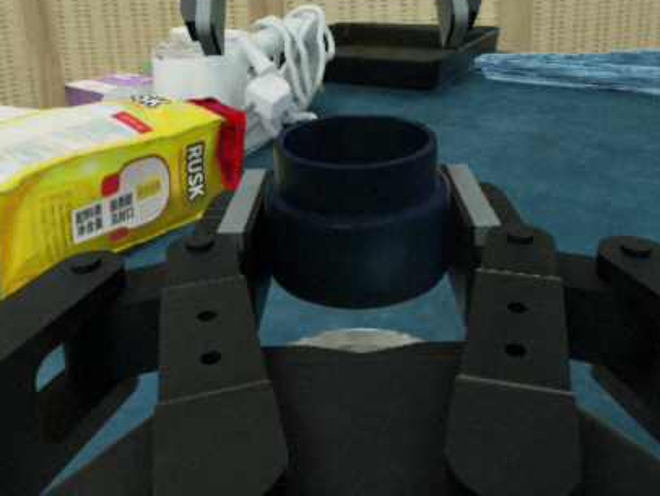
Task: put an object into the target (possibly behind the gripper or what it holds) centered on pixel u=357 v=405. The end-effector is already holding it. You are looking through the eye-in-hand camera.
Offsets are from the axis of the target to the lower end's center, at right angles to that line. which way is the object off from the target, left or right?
right
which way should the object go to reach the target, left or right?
left
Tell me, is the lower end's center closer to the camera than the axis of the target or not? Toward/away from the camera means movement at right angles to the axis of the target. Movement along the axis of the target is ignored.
no
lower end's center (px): [358, 262]
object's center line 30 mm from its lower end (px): [355, 141]
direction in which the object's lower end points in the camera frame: [0.03, 0.96, 0.28]
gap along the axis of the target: 21.5 mm
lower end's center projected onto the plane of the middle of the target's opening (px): [361, 342]
